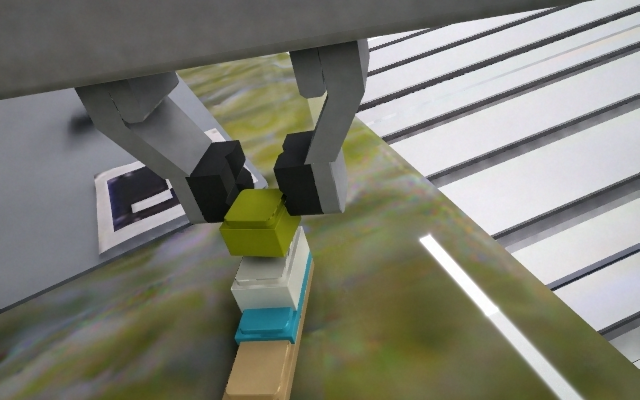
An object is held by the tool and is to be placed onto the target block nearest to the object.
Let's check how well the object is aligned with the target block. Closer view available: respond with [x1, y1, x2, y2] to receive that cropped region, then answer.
[220, 180, 330, 290]
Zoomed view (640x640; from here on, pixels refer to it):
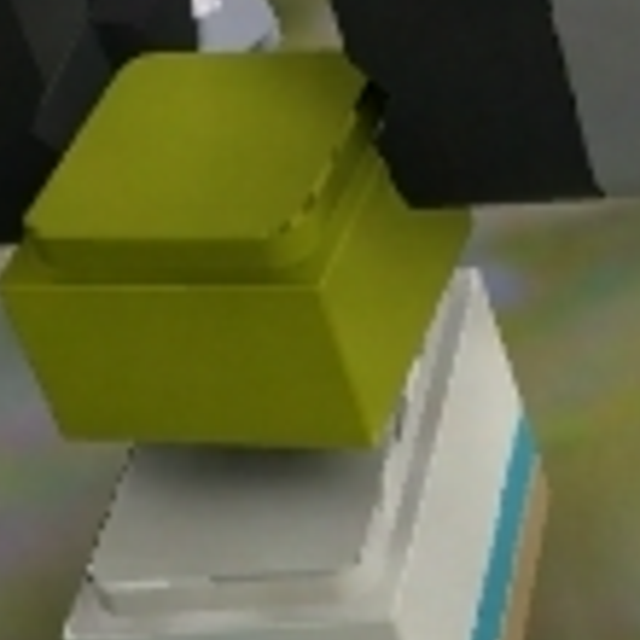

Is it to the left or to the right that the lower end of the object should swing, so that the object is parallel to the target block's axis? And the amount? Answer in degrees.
right, 1°

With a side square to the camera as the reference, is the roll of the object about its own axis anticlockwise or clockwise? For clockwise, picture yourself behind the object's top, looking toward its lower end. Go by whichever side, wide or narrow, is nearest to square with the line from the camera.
clockwise

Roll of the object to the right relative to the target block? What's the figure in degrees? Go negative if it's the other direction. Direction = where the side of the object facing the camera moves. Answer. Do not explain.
-8

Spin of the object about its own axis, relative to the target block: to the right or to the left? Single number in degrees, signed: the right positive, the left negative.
-8

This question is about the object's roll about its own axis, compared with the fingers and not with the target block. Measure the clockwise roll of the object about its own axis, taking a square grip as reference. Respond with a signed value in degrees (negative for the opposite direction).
7

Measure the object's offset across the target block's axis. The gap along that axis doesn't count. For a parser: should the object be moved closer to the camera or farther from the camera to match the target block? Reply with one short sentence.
It should be moved closer to the camera.

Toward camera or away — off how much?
2 mm away from the camera.
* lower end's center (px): (275, 328)
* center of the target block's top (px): (270, 411)
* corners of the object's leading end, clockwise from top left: (186, 221), (477, 222), (377, 451), (61, 440)
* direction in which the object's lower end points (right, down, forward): [0.21, 0.79, 0.57]
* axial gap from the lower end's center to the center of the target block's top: 3 mm
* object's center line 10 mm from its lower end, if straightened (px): (212, 162)
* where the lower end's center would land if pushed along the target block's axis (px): (293, 377)
